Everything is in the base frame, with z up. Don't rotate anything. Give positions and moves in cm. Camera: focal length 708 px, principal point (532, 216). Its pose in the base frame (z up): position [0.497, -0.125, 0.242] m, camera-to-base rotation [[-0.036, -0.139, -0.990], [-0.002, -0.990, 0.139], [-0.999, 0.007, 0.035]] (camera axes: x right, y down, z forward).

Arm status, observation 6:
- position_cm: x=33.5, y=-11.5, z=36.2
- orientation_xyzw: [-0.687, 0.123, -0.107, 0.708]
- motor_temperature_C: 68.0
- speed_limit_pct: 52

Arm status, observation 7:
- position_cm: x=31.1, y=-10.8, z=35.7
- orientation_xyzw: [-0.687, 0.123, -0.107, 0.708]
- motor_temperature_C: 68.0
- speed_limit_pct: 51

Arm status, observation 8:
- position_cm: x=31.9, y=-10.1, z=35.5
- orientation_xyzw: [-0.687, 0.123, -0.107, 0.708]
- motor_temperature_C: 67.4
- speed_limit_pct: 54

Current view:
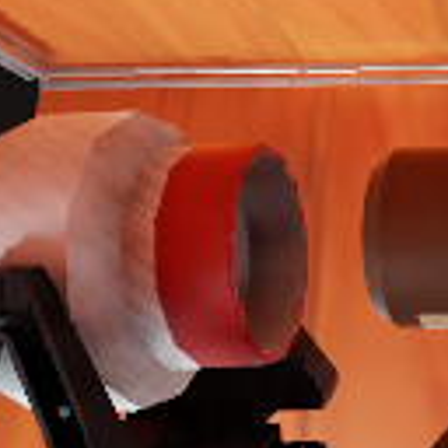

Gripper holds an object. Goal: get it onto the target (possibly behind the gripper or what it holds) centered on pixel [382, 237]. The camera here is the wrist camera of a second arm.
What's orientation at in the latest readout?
[-0.687, 0.123, -0.107, 0.708]

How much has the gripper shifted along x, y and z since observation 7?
x=0.8, y=0.7, z=-0.2
